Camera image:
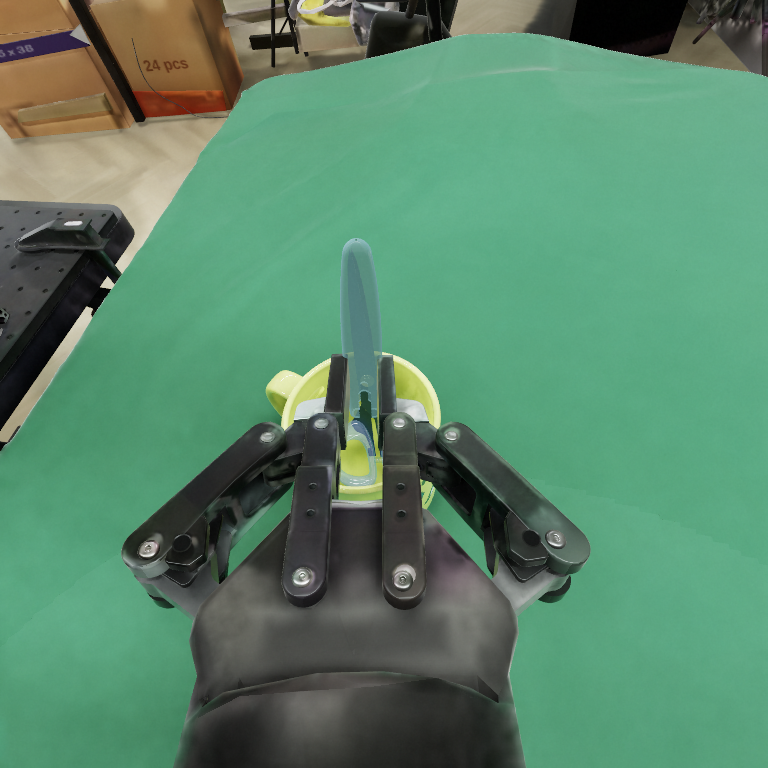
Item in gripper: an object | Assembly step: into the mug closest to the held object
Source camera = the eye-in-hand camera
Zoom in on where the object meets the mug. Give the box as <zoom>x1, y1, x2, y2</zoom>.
<zoom>260, 330, 570, 640</zoom>
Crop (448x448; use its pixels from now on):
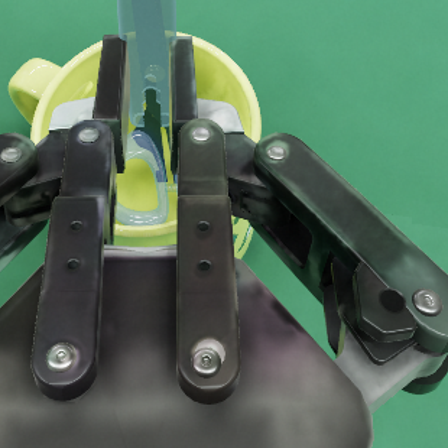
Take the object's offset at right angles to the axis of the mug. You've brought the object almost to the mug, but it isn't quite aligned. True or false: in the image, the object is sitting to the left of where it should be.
False
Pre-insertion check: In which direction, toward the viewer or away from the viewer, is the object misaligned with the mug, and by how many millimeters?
Toward the viewer, 1 mm
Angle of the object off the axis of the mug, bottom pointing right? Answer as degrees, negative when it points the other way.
-6
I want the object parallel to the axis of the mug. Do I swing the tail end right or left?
Left
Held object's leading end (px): (152, 119)
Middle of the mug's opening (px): (144, 122)
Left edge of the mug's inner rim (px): (38, 151)
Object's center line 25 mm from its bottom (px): (150, 84)
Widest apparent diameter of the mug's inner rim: 216 px
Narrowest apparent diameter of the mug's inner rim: 188 px
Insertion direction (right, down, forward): [0.09, 0.53, 0.84]
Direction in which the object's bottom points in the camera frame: [-0.01, 0.53, 0.85]
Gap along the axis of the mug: 2 mm
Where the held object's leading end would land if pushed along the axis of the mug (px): (153, 122)
